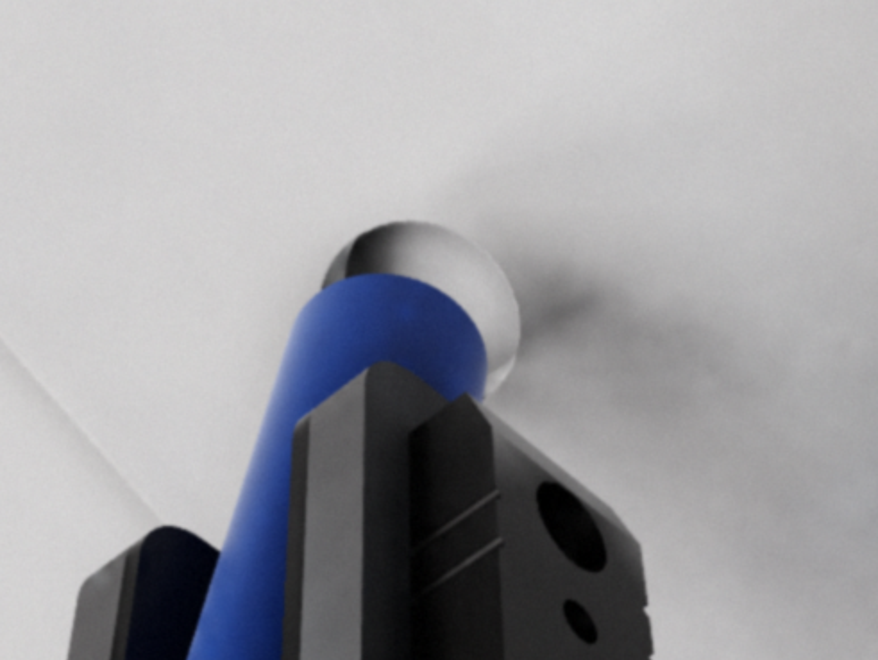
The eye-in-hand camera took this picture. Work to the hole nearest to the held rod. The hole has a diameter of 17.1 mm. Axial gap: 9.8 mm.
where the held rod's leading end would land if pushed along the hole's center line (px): [418, 315]
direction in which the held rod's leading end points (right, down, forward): [0.13, -0.56, 0.82]
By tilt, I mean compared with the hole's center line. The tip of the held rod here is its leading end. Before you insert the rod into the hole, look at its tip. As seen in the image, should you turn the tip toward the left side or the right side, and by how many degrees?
The right side, 8 degrees
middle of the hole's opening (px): [418, 320]
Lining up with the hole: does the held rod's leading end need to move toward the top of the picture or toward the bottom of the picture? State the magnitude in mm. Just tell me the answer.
0.4 mm down
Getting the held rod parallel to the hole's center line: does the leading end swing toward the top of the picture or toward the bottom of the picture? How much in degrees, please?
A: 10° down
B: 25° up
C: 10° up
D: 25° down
A
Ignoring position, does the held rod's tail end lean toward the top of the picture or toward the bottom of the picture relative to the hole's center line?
down
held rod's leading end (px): [387, 358]
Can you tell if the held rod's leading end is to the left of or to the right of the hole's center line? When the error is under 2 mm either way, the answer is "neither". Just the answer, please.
neither
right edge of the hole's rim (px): [519, 330]
